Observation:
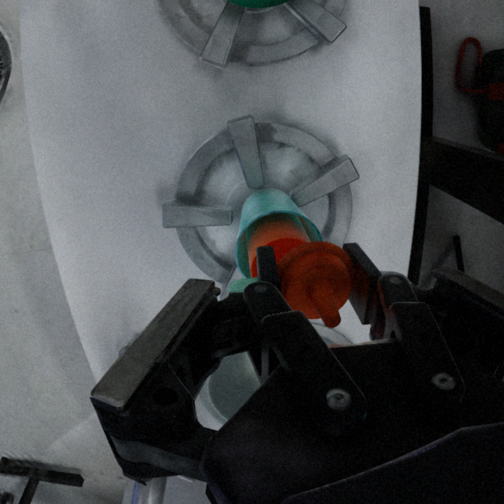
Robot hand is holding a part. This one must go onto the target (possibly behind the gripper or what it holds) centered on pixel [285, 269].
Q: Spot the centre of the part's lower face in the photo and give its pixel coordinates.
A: (313, 278)
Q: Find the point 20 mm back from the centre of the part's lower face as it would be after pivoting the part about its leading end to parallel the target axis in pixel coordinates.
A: (323, 303)
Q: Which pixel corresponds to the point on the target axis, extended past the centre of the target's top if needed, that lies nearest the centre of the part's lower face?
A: (293, 297)
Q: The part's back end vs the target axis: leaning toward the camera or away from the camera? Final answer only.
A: away
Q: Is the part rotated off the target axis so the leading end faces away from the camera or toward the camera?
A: toward
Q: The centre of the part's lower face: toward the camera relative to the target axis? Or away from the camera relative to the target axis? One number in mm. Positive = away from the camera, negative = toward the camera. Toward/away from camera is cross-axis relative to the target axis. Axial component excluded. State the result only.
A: -6.1
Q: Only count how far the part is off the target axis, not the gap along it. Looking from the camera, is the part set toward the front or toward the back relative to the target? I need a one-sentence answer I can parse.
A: It is set toward the front.
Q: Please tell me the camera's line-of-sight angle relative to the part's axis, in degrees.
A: 36 deg
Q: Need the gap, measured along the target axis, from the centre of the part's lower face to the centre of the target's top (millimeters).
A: 27.3 mm
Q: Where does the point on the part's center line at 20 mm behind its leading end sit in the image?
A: (325, 305)
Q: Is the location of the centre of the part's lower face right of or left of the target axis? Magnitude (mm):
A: right, 10.8 mm
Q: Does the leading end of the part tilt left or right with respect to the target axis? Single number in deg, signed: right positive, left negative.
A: -2
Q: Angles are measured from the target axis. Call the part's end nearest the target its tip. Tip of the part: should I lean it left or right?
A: Right.
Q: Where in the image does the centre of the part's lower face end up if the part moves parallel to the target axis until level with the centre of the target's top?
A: (302, 252)
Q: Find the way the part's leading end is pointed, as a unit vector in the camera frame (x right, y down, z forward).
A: [-0.11, -0.44, 0.89]
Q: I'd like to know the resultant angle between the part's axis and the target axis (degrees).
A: 5 deg
